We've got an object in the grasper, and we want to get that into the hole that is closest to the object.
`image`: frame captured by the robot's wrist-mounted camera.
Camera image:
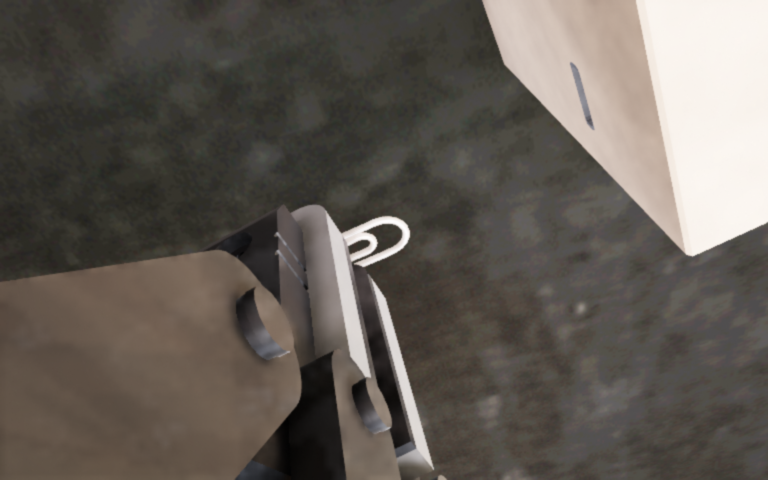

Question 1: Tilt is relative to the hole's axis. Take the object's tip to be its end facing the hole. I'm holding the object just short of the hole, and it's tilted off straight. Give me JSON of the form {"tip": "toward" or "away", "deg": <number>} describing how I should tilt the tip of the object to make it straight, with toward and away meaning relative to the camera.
{"tip": "away", "deg": 3}
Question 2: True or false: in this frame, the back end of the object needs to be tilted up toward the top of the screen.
False
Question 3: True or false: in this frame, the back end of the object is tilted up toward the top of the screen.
True
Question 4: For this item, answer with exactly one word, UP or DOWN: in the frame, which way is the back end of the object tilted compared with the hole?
UP
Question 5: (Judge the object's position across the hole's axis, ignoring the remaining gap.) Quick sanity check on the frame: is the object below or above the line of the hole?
Below
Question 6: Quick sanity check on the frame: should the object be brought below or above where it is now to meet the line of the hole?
Above
